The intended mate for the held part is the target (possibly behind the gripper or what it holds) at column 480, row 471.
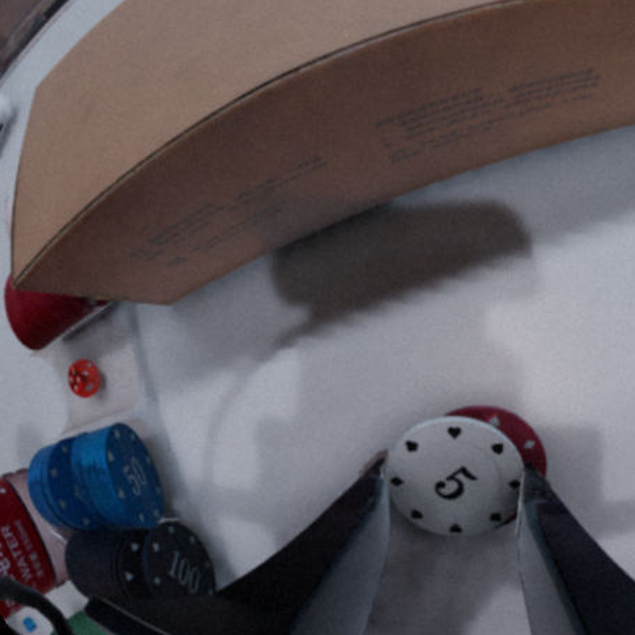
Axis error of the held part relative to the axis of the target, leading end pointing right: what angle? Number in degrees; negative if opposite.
1
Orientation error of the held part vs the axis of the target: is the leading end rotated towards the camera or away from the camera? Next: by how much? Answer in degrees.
towards, 7°
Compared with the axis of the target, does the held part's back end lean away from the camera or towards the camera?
away
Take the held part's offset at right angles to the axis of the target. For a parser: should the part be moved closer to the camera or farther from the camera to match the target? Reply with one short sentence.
It should be moved closer to the camera.
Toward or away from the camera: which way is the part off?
Away from the camera
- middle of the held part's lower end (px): [455, 478]
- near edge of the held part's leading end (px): [455, 415]
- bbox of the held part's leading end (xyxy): [387, 415, 524, 530]
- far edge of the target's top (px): [478, 528]
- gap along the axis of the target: 3 mm
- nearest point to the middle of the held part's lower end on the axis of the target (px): [480, 475]
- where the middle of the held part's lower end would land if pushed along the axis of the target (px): [455, 474]
